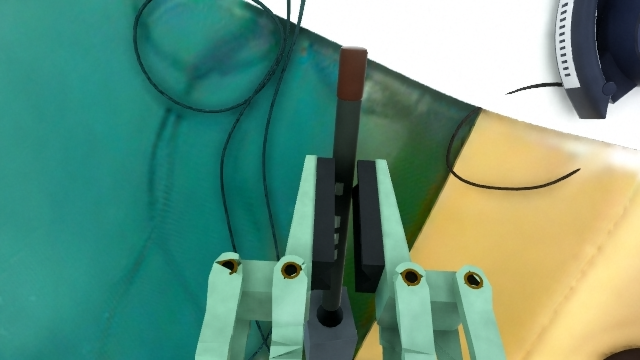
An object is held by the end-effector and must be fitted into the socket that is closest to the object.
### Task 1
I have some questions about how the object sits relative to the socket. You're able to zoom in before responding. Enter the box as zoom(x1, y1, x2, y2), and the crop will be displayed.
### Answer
zoom(290, 260, 390, 360)
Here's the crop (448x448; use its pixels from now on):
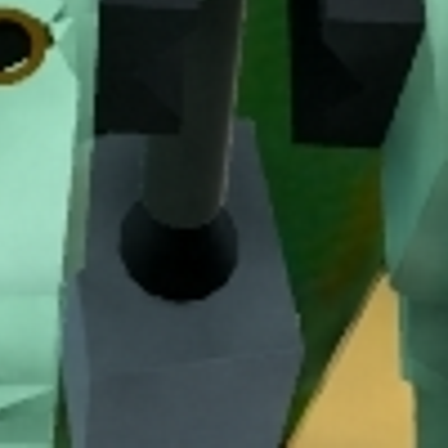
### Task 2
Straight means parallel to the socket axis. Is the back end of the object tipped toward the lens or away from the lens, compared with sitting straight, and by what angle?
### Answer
Away from the lens, 16.5°
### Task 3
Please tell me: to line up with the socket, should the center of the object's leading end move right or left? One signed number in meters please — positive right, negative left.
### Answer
0.0003
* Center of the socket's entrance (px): (179, 243)
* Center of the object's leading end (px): (181, 201)
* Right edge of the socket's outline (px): (240, 253)
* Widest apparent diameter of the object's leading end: 84 px
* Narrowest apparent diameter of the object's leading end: 63 px
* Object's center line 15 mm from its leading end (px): (190, 109)
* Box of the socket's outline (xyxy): [118, 186, 239, 302]
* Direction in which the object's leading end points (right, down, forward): [-0.05, 0.89, 0.45]
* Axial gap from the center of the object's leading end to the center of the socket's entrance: 0.0075 m
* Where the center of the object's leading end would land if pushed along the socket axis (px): (177, 230)
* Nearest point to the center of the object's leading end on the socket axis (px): (183, 214)
